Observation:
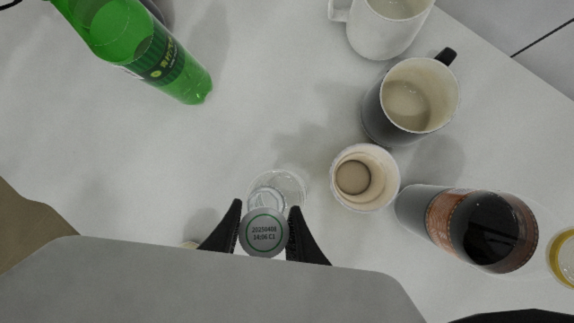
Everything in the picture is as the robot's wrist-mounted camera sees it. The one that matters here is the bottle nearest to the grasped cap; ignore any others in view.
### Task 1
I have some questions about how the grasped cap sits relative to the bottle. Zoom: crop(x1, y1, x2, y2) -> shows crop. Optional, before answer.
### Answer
crop(210, 150, 330, 270)
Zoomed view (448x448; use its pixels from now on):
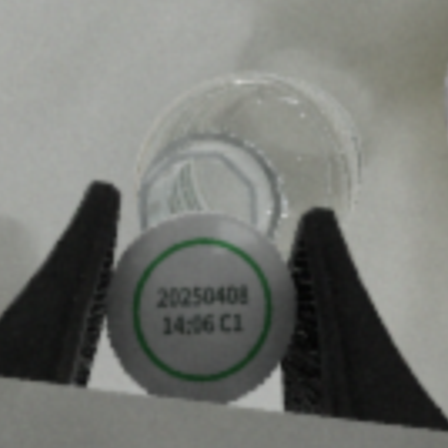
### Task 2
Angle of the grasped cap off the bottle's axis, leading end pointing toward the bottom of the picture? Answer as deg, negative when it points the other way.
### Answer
7
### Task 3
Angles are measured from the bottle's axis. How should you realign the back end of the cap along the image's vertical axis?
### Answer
Tilt it down
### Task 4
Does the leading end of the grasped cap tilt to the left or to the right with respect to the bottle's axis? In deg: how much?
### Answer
13° left
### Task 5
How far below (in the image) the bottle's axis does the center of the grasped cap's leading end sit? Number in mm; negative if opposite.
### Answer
12
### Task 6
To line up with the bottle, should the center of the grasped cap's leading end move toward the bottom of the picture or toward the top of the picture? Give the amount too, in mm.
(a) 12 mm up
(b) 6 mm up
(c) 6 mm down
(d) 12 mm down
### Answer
a
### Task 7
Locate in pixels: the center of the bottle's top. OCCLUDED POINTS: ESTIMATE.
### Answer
x=197, y=211
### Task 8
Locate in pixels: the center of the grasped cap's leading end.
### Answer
x=198, y=301
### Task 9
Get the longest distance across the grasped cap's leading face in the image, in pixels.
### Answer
187
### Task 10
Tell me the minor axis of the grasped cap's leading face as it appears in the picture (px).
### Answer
179
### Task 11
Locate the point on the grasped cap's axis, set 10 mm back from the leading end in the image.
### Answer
x=201, y=306
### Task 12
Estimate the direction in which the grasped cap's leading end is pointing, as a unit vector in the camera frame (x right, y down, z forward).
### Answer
[-0.13, 0.17, 0.98]
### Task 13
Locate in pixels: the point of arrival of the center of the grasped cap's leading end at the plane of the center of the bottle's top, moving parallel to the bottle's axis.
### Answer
x=225, y=271
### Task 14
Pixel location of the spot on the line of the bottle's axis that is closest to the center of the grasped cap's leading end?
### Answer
x=166, y=230
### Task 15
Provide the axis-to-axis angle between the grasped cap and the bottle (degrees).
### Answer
15
